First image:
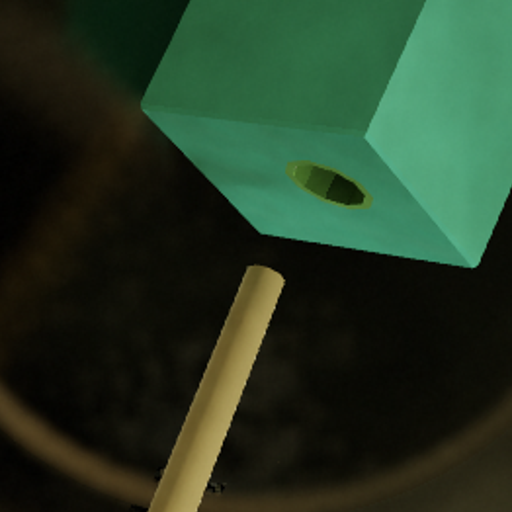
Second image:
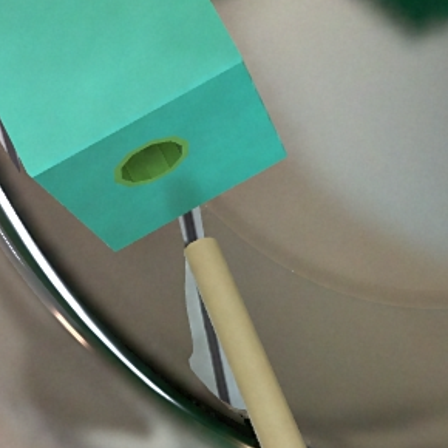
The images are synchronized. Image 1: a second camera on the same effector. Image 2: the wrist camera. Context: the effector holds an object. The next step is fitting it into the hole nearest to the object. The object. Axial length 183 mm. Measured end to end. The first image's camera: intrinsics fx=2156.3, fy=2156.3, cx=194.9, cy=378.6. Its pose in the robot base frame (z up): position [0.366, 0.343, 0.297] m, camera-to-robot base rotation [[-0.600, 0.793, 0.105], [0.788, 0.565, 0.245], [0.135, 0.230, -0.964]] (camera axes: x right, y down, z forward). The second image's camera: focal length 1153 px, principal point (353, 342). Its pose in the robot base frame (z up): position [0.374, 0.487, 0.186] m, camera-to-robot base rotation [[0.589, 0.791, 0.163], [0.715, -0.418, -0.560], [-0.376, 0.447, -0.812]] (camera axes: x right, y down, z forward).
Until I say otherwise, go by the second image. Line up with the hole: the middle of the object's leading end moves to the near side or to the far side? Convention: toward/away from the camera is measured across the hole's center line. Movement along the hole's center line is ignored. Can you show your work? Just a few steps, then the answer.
The second image: leading end at (200, 247), hole at (151, 162)
The first image: leading end at (265, 276), hole at (328, 185)
Let g be the gap along the axis, d the offset away from the second image's camera, and s the offset to the right in the second image
s ≈ 0.4 mm
In the second image it looks 11.7 mm out along the axis: 0.9 g + 0.44 d = 11.7
In the first image it looks -2.1 mm across the axis (right is positive): -0.83 d + 0.56 s = -2.1
Solving: g = 11.6 mm, d = 2.8 mm
Final answer: Near side

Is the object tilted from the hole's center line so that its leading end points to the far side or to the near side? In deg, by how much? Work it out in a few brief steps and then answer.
If it were straight, the object would be seen about 69° from end-on
It's seen about 62° from end-on
Its back end leans 69 - 62 = 7° to the near side, so its leading end points to the far side
Final answer: Far side, 7°

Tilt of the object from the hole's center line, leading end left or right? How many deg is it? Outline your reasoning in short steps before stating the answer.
Leading end at (200, 247)
20 mm back along its center line: (259, 389)
If it were straight, that would be at (274, 388)
The difference has a component of 13.9 px left
At about 8.56 px/mm, that's 13.9 / 8.56 = 1.6 mm
Its back end leans asin(1.6 / 20) = 5° that way, so its leading end points right
Final answer: Right, 5°
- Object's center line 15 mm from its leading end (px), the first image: (217, 396)
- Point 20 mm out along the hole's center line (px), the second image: (224, 299)
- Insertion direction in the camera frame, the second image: [-0.47, -0.85, 0.24]
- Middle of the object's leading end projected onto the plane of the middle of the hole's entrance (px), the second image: (159, 169)
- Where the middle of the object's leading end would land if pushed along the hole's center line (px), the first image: (308, 183)

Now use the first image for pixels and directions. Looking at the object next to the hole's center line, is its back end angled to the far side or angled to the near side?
Near side

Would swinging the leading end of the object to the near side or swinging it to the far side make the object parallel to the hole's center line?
Near side

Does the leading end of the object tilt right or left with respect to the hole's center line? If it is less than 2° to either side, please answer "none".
Left
